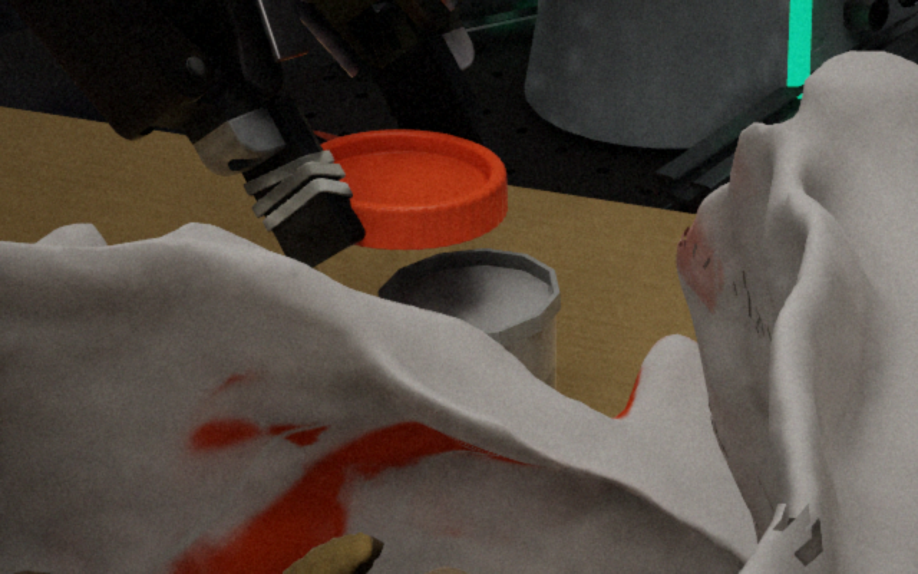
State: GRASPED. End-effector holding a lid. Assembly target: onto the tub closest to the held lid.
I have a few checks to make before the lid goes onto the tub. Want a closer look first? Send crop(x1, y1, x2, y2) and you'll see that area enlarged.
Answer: crop(110, 20, 580, 490)
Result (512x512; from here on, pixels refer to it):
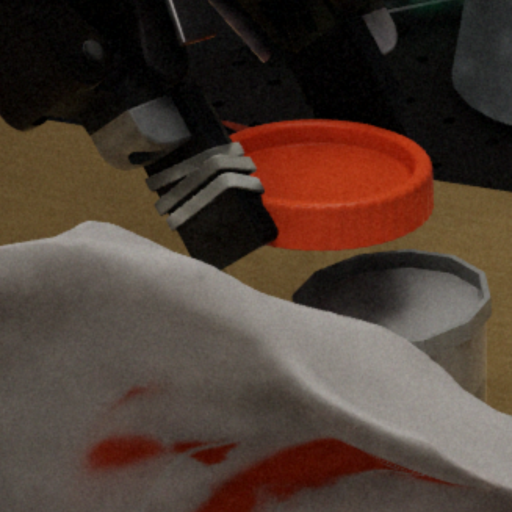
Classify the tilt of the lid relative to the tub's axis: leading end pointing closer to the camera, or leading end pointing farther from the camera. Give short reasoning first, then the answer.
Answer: If it were straight, the lid would be seen about 64° from end-on
It's seen about 66° from end-on
Its tail end leans 66 - 64 = 2° farther from the camera, so its leading end points closer to the camera
Answer: closer
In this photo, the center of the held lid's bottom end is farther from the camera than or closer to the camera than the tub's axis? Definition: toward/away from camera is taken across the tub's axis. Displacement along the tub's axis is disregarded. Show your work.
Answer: Leading end at (317, 203), tub at (390, 295)
Gap along the axis ≈ 23.4 mm
Pushed straight on, it lands at (328, 295)
Its miss has a component of 7.2 px farther from the camera
Scale that way ≈ 2.09 px/mm
Offset = 7.2 / 2.09 = 3.4 mm
Answer: farther
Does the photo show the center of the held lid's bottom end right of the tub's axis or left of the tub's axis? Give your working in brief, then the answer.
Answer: Leading end at (317, 203), tub at (390, 295)
Gap along the axis ≈ 23.4 mm
Pushed straight on, it lands at (328, 295)
Its miss has a component of 61.6 px left
Scale that way ≈ 4.43 px/mm
Offset = 61.6 / 4.43 = 13.9 mm
Answer: left
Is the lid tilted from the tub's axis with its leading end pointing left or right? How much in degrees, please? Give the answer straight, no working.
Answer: 6 degrees left
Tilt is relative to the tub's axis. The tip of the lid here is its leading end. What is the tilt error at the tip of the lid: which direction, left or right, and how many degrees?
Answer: Left, 6°
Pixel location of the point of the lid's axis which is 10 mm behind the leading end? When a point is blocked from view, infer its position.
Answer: (318, 161)
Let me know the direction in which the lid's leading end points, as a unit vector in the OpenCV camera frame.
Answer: [-0.02, 0.90, 0.43]
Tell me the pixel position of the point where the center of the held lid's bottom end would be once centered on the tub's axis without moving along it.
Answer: (380, 203)
